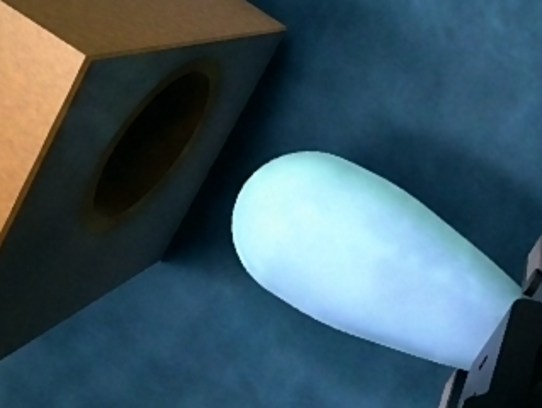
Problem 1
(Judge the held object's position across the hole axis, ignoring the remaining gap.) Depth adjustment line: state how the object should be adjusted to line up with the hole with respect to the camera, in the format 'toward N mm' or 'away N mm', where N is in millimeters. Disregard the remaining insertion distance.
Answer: toward 4.4 mm

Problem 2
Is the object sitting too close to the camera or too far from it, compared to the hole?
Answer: Too far

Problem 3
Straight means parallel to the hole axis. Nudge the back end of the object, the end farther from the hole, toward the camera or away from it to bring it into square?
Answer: Toward the camera

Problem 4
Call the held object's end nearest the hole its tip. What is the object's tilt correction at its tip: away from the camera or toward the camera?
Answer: The tip needs 6° away from the camera.

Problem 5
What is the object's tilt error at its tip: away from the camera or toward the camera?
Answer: The tip is off by 6° toward the camera.

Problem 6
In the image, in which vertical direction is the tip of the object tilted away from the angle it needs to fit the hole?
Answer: Down

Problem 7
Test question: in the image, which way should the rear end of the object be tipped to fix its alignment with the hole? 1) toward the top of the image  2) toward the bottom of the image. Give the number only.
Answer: 2

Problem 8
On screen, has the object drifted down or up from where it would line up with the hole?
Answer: Up

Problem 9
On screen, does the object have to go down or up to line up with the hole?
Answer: Down

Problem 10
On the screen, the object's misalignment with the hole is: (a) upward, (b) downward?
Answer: (a) upward
